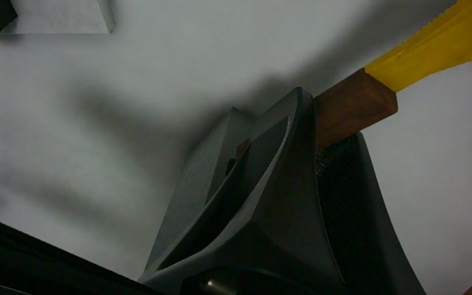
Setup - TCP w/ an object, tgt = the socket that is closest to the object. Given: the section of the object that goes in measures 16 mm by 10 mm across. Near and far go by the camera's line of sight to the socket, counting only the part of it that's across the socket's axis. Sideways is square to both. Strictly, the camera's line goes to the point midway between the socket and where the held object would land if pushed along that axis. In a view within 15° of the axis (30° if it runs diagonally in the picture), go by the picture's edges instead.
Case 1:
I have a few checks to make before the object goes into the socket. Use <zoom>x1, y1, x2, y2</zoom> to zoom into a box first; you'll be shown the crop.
<zoom>200, 60, 370, 230</zoom>
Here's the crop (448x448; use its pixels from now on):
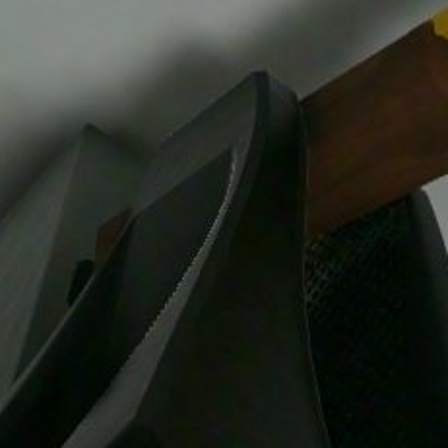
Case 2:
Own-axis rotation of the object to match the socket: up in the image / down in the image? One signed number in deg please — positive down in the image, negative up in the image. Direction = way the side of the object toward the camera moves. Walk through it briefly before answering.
Across its leading end, its midline runs from (129, 299) to (134, 241)
Matched to the socket, that would run from (124, 296) to (139, 244)
So it's rolled about 12° down in the image
Final answer: -12
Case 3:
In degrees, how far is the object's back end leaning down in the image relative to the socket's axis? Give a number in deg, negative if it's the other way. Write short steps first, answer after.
Leading end at (131, 270)
50 mm back along its center line: (394, 124)
If it were straight, that would be at (361, 63)
The difference has a component of 67.3 px down in the image
At about 8.46 px/mm, that's 67.3 / 8.46 = 8.0 mm
Its back end leans asin(8.0 / 50) = 9° that way, so its leading end points up in the image
Final answer: +9
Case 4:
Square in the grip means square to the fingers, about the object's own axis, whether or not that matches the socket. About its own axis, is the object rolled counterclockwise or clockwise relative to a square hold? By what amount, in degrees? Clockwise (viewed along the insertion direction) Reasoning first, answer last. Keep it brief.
Across its leading end, its midline runs from (129, 299) to (134, 241)
Square in the fingers, that would run from (124, 296) to (138, 244)
So it's rolled about 10° counterclockwise
Final answer: counterclockwise, 10°
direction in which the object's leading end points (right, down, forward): [-0.59, 0.37, 0.71]
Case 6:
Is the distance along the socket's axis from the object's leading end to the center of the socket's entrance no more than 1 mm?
no
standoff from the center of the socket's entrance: 6.7 mm
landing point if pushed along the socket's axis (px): (108, 291)
